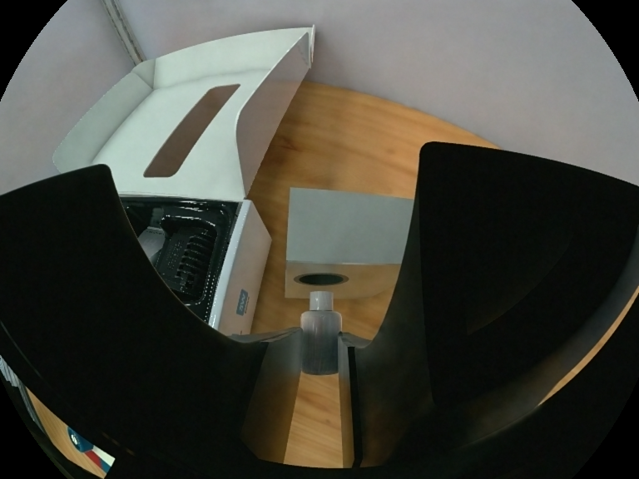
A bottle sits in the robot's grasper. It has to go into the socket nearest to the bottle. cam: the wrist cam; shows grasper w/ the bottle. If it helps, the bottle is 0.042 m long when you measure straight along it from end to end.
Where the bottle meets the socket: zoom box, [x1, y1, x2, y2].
[230, 210, 410, 390]
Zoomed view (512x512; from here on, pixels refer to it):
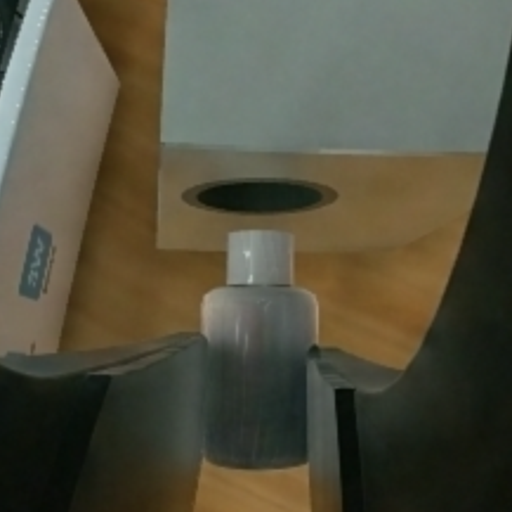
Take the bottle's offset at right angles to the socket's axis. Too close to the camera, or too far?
Too far.
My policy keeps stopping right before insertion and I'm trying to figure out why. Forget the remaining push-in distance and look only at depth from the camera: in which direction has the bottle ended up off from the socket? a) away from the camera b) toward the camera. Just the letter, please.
a
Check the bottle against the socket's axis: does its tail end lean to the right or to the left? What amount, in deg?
0.8° left
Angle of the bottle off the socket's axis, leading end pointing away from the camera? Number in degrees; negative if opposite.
-3.7
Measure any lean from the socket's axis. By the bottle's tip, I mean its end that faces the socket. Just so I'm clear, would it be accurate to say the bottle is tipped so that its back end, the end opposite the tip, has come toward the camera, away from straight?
No
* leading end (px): (260, 234)
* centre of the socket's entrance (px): (259, 198)
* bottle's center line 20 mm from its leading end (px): (259, 344)
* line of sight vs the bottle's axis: 82.7°
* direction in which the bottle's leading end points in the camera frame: [0.01, -0.94, 0.34]
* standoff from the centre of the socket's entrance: 5.7 mm
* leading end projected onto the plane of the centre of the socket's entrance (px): (260, 203)
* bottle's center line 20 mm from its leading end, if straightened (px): (261, 344)
